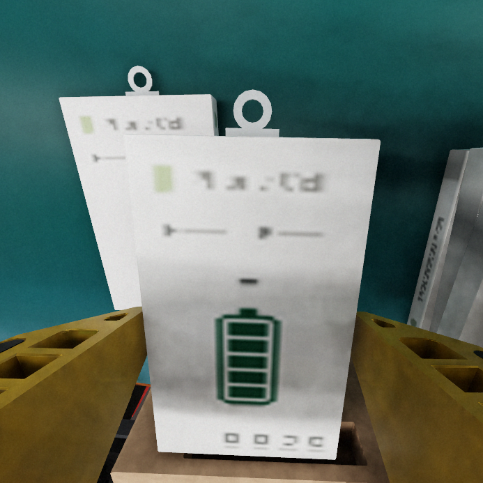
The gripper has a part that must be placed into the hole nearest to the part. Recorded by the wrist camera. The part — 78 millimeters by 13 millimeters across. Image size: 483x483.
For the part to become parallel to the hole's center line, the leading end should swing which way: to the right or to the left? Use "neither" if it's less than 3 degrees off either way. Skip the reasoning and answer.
neither
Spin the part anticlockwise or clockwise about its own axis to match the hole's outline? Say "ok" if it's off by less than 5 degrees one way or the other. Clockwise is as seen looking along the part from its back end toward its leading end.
ok
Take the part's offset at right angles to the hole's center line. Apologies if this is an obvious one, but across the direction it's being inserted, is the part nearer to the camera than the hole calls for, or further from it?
nearer
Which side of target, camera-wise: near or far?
Near.
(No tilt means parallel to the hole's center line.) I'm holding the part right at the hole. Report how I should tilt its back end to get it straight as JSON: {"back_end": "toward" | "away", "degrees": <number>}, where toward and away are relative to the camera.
{"back_end": "toward", "degrees": 5}
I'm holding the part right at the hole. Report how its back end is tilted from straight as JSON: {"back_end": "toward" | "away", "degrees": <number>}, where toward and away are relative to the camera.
{"back_end": "away", "degrees": 5}
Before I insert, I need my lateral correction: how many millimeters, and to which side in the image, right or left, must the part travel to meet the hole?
12 mm, right
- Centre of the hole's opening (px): [273, 439]
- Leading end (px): [247, 438]
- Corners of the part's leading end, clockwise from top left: [169, 418], [327, 425], [336, 460], [157, 452]
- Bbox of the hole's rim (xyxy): [182, 416, 368, 465]
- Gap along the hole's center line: 2 mm
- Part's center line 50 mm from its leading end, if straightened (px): [245, 357]
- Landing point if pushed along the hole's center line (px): [247, 440]
